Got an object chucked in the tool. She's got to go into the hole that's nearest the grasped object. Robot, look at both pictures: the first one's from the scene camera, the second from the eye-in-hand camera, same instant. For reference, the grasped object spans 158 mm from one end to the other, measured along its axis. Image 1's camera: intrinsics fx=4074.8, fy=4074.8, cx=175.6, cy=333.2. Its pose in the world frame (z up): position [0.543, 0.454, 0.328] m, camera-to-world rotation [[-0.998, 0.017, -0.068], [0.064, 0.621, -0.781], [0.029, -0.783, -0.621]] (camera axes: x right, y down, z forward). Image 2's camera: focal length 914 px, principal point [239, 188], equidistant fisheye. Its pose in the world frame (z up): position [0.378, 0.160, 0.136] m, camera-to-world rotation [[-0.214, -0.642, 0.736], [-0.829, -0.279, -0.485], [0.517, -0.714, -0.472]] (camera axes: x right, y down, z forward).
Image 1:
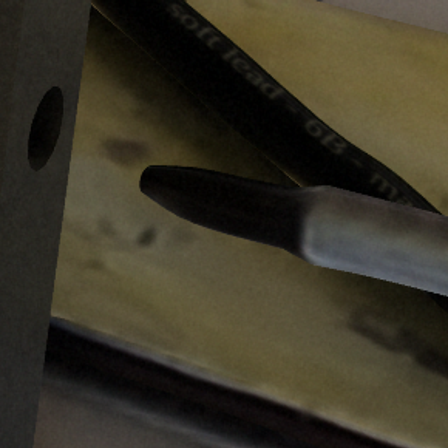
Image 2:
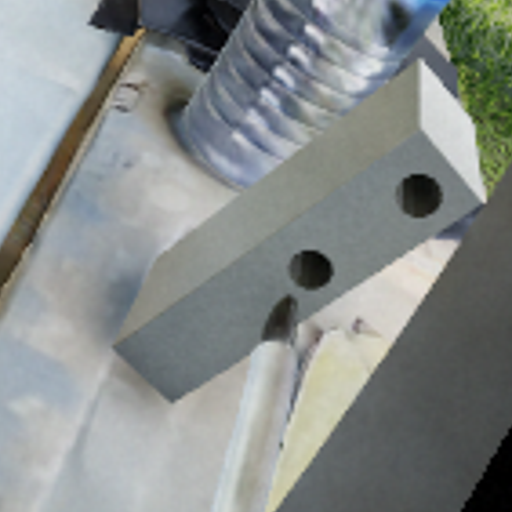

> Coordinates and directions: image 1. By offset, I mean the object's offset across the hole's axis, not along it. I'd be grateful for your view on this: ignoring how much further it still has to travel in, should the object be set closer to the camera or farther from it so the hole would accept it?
farther
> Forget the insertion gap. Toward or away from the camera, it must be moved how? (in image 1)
Away from the camera
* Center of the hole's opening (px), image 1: [45, 129]
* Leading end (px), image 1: [143, 178]
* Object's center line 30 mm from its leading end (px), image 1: [366, 240]
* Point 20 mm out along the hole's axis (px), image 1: [191, 168]
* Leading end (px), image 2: [289, 300]
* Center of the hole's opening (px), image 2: [310, 270]
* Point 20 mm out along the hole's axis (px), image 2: [299, 317]
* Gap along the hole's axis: 14.8 mm
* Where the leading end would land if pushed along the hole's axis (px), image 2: [297, 266]
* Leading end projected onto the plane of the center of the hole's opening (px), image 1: [35, 149]
